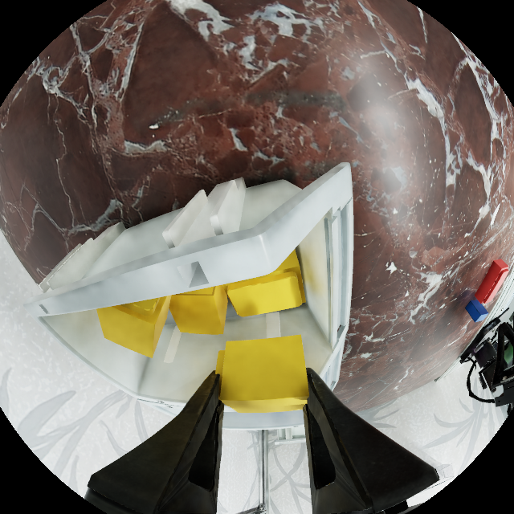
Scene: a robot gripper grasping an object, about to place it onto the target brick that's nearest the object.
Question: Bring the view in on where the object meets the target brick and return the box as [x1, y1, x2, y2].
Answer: [130, 250, 350, 470]
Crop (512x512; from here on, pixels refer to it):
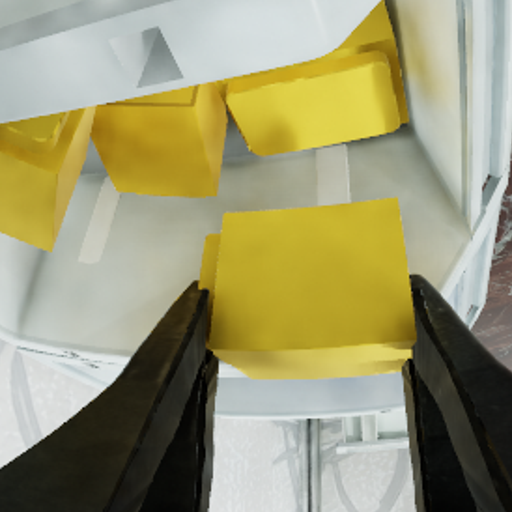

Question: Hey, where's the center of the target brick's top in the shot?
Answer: (315, 115)

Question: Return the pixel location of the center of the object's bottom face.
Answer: (319, 238)

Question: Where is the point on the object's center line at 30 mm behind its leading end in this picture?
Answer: (321, 357)

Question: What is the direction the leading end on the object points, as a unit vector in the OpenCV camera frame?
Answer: [0.01, -0.59, 0.81]

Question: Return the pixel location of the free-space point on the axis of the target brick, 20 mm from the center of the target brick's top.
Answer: (318, 176)

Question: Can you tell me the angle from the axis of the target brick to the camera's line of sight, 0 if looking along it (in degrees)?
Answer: 46°

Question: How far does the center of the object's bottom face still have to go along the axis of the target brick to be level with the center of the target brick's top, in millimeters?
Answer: 29.6 mm

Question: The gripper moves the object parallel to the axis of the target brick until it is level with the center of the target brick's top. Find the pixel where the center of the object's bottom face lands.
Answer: (315, 146)

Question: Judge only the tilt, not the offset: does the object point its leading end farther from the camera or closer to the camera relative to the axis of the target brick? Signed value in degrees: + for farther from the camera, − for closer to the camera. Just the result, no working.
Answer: -1

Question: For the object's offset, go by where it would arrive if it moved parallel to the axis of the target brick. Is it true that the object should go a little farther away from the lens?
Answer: No

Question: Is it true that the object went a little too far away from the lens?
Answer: Yes

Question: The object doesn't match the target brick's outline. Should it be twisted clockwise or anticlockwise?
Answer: anticlockwise

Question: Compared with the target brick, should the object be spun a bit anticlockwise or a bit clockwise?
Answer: anticlockwise

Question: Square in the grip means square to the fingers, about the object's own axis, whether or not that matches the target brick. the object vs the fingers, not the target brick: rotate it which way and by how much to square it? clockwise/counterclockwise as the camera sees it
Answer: clockwise, 8°

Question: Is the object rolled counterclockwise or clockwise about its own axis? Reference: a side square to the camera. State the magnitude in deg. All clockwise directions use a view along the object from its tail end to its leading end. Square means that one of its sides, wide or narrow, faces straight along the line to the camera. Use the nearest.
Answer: counterclockwise, 7°
